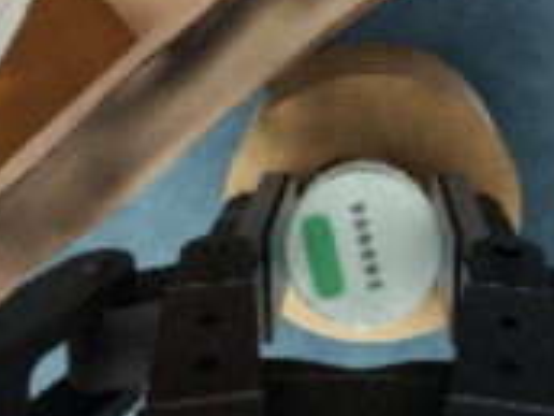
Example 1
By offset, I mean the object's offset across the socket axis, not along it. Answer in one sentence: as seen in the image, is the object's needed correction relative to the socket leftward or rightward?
Its needed correction is rightward.
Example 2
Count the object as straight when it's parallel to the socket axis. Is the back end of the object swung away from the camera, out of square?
No
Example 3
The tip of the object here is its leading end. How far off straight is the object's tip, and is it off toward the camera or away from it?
21°, away from the camera
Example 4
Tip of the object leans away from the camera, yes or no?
Yes
